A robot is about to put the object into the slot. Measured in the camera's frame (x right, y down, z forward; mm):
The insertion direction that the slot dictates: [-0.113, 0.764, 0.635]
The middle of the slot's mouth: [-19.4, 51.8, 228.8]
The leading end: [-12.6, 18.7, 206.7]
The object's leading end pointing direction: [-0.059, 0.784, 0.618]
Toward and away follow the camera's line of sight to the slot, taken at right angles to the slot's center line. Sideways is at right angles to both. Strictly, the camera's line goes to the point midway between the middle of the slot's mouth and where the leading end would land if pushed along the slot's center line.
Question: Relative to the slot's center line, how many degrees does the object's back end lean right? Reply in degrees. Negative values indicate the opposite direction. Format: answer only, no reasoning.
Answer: -3
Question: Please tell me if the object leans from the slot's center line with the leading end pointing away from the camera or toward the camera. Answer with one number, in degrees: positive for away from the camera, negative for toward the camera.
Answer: -1
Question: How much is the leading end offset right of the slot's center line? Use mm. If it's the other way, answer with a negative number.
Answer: 2
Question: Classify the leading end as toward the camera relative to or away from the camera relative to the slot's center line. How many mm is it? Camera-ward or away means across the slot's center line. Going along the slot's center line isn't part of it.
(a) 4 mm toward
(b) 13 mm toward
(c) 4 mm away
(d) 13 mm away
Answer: c
